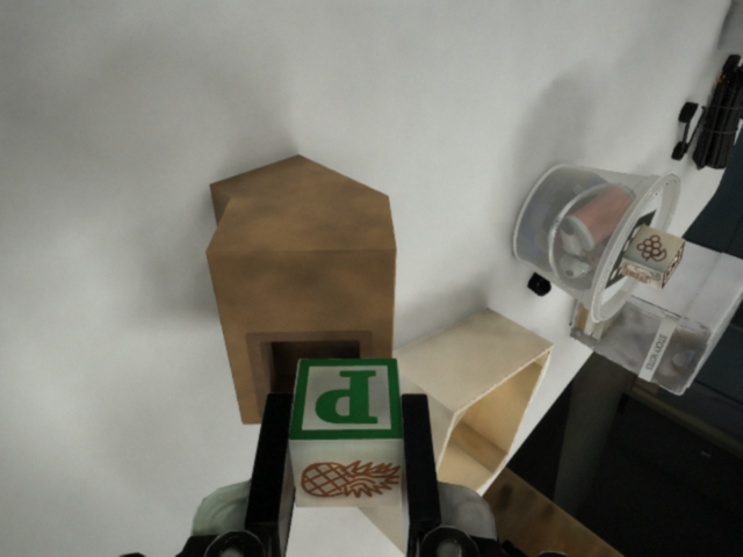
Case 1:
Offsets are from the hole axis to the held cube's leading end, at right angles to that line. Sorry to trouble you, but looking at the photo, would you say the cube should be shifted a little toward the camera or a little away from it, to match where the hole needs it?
away
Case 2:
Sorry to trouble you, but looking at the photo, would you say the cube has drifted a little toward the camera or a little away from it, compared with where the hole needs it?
toward
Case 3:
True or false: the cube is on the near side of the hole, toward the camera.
True
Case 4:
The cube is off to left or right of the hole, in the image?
Right
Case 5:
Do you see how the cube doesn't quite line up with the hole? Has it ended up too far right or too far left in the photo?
It's ended up too far right.
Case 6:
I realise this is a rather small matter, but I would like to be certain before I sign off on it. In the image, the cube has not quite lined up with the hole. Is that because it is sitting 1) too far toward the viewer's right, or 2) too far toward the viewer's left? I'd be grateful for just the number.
1
